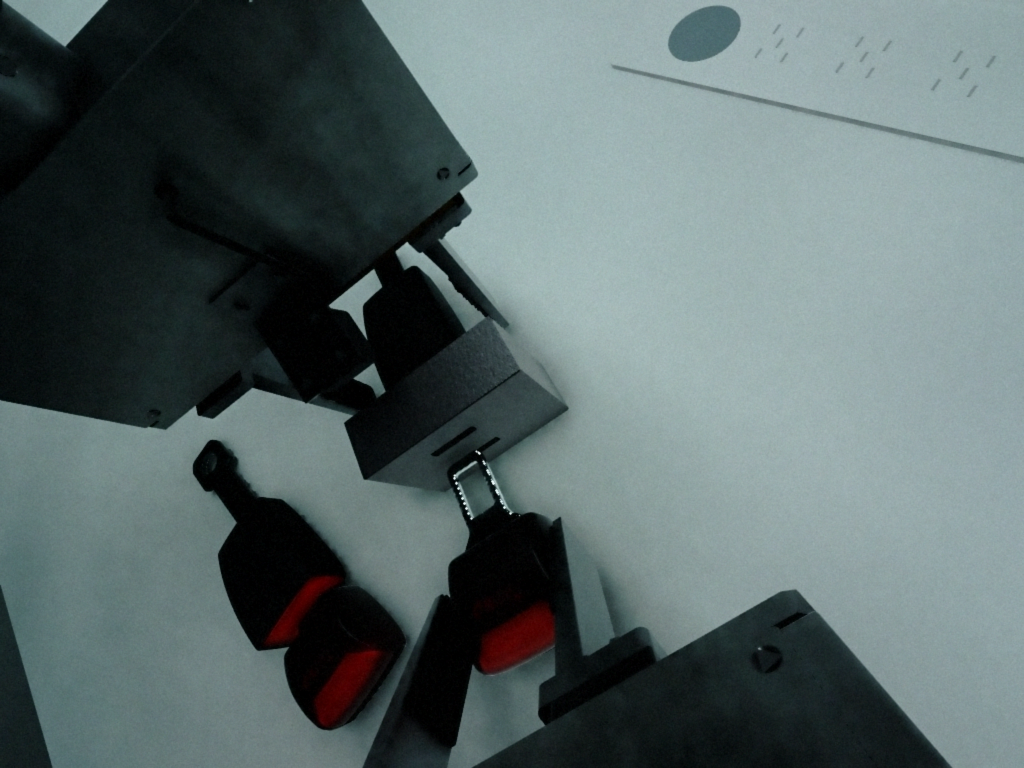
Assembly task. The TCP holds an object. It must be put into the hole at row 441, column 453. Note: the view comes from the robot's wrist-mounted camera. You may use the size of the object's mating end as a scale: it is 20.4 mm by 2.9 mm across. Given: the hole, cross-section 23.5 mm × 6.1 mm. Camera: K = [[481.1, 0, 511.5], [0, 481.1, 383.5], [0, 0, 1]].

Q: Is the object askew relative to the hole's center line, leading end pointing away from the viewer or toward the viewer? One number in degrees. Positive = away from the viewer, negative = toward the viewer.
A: 6

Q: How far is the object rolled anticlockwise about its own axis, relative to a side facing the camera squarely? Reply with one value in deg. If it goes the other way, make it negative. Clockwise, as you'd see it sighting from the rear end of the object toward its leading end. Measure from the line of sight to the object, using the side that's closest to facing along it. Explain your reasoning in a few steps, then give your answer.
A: Across its leading end, its midline runs from [447, 469] to [477, 448]
Square to the camera, that would run from [444, 466] to [480, 451]
So it's rolled about 23° anticlockwise
So: 23

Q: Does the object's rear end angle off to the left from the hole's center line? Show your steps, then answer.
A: Leading end at [462, 458]
50 mm back along its center line: [504, 557]
If it were straight, that would be at [509, 558]
The difference has a component of 3.9 px to the left
At about 2.41 px/mm, that's 3.9 / 2.41 = 1.6 mm
Its rear end leans asin(1.6 / 50) = 2° that way, so its leading end points to the right
So: yes

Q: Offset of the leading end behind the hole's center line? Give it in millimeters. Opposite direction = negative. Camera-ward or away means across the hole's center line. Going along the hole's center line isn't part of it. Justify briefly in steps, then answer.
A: Leading end at [462, 458], hole at [453, 441]
Gap along the axis ≈ 3.0 mm
Pushed straight in, it lands at [460, 453]
Its miss has a component of 13.4 px away from the viewer
Scale that way ≈ 0.85 px/mm
Offset = 13.4 / 0.85 = 15.8 mm
So: 15.8

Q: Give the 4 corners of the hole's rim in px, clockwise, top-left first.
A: [429, 454], [471, 426], [477, 428], [437, 456]

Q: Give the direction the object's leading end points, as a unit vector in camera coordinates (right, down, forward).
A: [-0.40, -0.74, 0.53]

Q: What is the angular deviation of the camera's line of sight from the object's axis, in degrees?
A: 63

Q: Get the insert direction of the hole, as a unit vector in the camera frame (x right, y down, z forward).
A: [-0.44, -0.78, 0.45]

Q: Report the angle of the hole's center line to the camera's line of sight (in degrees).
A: 66
